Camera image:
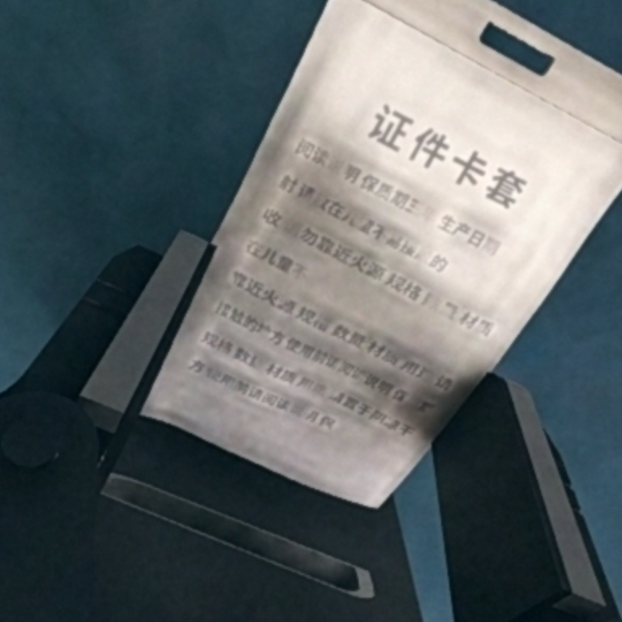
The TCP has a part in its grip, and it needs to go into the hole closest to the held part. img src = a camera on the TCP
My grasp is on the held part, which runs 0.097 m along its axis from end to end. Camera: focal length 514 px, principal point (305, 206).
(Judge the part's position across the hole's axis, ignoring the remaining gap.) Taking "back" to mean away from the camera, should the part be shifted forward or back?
forward
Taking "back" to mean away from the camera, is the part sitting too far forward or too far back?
too far back
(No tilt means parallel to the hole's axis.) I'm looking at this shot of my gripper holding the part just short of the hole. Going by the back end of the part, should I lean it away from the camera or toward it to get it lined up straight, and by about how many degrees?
Away from the camera, 4.7°
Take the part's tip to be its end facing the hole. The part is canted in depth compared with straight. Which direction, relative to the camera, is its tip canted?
Away from the camera
